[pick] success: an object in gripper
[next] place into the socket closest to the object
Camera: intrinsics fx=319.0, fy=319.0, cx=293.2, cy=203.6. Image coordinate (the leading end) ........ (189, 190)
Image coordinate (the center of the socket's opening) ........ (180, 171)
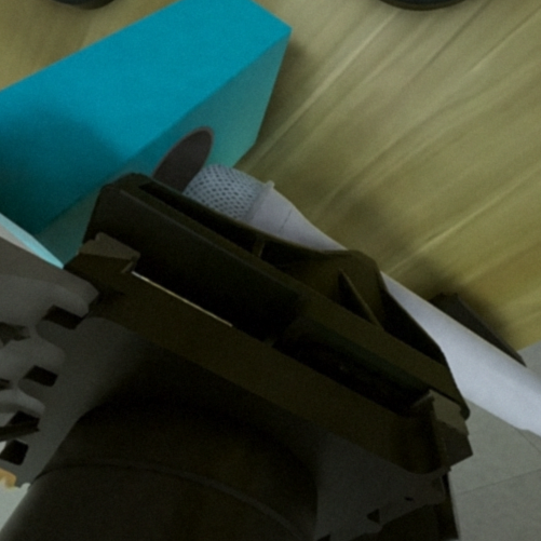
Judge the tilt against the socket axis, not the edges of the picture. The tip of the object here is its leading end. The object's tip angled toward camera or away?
toward

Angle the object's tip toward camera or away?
away

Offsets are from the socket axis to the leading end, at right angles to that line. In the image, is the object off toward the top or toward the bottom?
Bottom

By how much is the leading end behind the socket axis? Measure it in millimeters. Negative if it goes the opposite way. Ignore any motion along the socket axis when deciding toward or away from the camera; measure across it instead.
2

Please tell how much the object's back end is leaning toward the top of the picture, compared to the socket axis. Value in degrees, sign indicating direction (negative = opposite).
3

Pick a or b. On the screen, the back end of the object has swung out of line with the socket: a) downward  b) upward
b
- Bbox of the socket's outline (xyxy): [144, 130, 211, 211]
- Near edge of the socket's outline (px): (164, 159)
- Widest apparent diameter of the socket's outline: 99 px
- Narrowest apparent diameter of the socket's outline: 35 px
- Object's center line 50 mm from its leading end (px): (274, 243)
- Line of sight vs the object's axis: 78°
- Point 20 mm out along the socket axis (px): (213, 195)
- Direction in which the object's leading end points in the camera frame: [-0.84, -0.54, -0.08]
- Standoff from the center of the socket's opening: 8 mm
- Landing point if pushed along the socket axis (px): (175, 180)
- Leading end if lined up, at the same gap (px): (194, 181)
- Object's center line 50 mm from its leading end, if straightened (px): (272, 249)
